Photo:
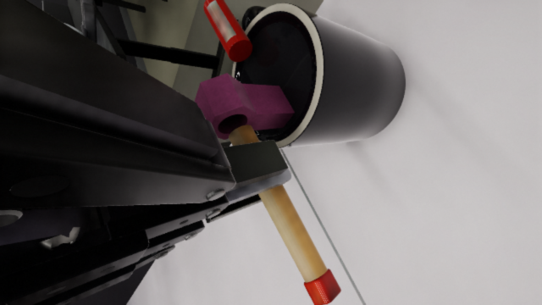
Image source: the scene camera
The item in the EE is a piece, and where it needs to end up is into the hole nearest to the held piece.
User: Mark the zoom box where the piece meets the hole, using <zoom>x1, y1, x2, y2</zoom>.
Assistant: <zoom>160, 70, 320, 230</zoom>
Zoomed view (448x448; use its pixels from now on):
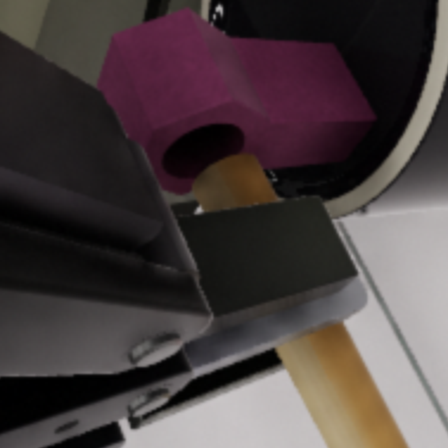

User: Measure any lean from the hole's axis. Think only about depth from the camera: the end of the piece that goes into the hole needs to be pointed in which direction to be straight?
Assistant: Away from the camera

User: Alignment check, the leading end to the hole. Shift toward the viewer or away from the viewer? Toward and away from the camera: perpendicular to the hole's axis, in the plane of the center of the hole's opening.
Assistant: toward

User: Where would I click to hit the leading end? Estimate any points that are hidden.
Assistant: (225, 175)

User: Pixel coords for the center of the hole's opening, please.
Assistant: (204, 151)

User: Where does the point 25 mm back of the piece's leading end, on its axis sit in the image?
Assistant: (288, 294)

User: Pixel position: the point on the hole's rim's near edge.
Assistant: (193, 129)

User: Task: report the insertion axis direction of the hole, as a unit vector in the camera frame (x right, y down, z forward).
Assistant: [-0.41, -0.83, 0.37]

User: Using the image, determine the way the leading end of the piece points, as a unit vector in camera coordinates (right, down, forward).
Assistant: [-0.47, -0.83, 0.29]

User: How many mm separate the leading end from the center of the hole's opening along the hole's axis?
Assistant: 1.0 mm

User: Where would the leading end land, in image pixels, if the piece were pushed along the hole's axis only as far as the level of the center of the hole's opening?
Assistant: (223, 171)
